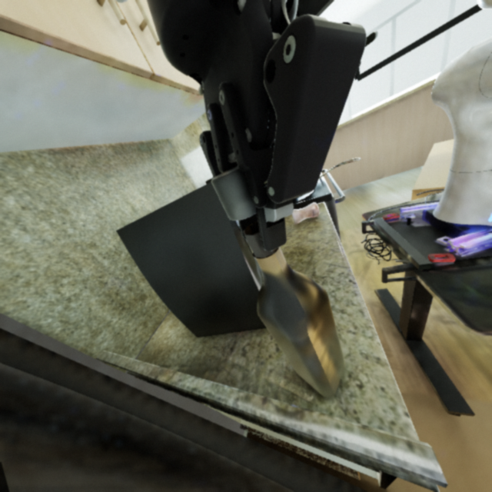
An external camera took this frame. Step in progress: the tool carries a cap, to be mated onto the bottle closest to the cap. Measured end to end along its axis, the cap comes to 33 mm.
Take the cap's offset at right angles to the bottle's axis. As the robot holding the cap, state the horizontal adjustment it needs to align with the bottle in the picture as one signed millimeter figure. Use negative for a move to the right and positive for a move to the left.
-1.5 mm
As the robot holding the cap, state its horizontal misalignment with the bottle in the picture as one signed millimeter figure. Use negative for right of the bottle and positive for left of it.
+1.5 mm
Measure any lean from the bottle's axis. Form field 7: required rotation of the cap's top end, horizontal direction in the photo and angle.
Left, 2.7°
